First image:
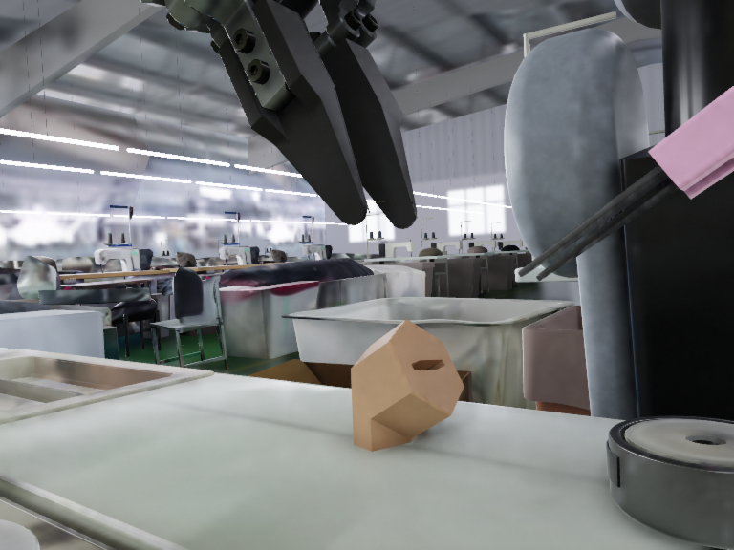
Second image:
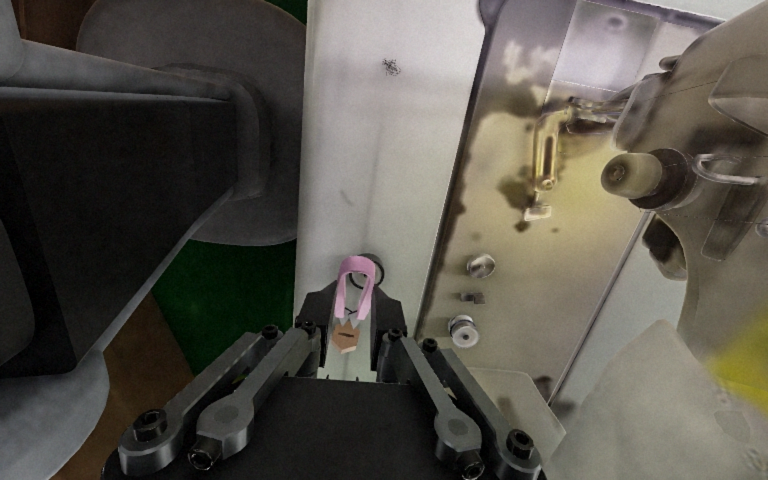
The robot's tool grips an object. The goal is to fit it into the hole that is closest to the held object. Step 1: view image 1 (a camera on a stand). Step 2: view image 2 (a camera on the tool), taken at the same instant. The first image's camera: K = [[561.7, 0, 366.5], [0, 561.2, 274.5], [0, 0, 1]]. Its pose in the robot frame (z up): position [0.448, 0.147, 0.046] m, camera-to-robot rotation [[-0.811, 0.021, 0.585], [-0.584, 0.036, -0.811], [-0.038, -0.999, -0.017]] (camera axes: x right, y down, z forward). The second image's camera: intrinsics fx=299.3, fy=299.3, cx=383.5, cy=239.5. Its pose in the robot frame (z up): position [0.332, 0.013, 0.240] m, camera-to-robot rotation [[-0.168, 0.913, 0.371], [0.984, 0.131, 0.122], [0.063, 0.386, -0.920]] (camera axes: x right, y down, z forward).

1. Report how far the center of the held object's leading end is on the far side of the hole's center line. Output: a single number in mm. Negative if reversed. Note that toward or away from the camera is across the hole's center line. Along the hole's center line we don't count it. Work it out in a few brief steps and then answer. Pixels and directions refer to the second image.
The second image: leading end at (348, 327), hole at (346, 334)
The first image: leading end at (528, 277), hole at (428, 364)
Let g be the gap along the axis, d the offset away from the second image's camera, and s the offset to the right in the second image
s ≈ 0.1 mm
In the second image it looks 6.1 mm out along the axis: 0.3 g + 0.95 d = 6.1
In the first image it looks 29.5 mm out along the axis: 0.86 g - 0.13 d - 0.49 s = 29.5
Solving: g = 33.7 mm, d = -4.2 mm
=> -4.2

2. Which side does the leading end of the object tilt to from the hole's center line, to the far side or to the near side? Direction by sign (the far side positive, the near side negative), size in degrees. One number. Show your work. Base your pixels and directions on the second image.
Leading end at (348, 327)
50 mm back along its center line: (352, 304)
If it were straight, that would be at (353, 303)
The difference has a component of 1.7 px to the near side
At about 1.39 px/mm, that's 1.7 / 1.39 = 1.2 mm
Its back end leans asin(1.2 / 50) = 1° that way, so its leading end points to the far side
=> +1

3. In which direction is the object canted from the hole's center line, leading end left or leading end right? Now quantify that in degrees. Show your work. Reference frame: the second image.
Leading end at (348, 327)
50 mm back along its center line: (352, 304)
If it were straight, that would be at (353, 303)
The difference has a component of 1.3 px left
At about 1.47 px/mm, that's 1.3 / 1.47 = 0.9 mm
Its back end leans asin(0.9 / 50) = 1° that way, so its leading end points right
=> 1° right
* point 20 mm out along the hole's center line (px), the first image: (490, 324)
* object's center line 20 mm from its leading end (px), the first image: (605, 222)
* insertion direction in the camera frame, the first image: [-0.66, 0.55, 0.50]
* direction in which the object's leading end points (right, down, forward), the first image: [-0.67, 0.57, 0.48]
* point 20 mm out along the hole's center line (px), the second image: (347, 327)
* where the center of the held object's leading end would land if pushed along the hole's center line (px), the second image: (345, 339)
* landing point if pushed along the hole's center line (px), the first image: (421, 350)
